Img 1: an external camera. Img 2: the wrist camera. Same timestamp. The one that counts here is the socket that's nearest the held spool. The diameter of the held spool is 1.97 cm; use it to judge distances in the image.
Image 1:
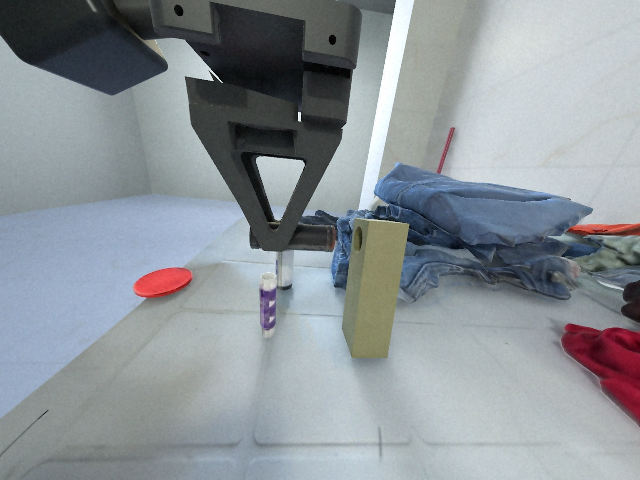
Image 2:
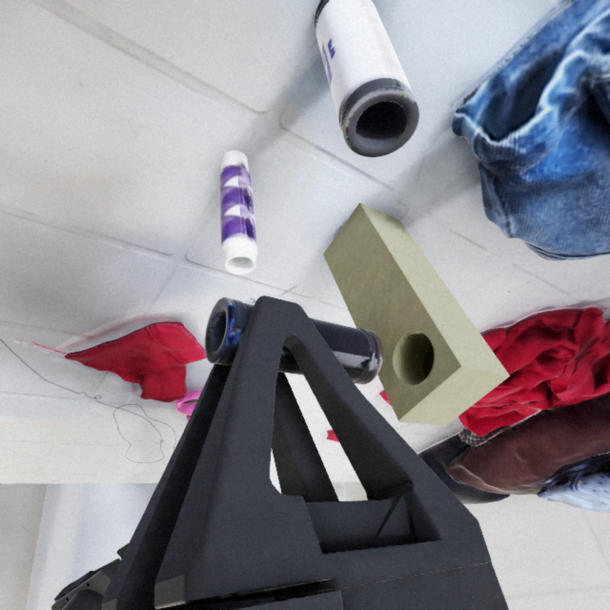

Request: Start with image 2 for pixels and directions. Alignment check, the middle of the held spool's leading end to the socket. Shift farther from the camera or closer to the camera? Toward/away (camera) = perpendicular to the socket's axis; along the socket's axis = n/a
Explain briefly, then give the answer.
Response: Image 2: leading end at (364, 357), socket at (412, 357)
Image 1: leading end at (332, 239), socket at (357, 239)
Let g be the gap along the axis, d the offset away from image 2's camera, and s the offset downward in image 2
s ≈ 3.0 mm
In image 2 it looks 16.4 mm out along the axis: 0.68 g + 0.74 d - 0.01 s = 16.4
In image 1 it looks 18.2 mm out along the axis: 0.95 g - 0.18 d - 0.25 s = 18.2
Solving: g = 20.6 mm, d = 3.3 mm
Answer: closer
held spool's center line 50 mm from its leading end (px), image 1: (262, 235)
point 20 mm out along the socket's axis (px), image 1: (332, 237)
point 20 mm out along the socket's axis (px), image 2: (373, 350)
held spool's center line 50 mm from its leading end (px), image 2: (238, 333)
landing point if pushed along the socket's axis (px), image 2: (404, 364)
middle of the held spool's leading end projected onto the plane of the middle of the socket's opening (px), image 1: (359, 241)
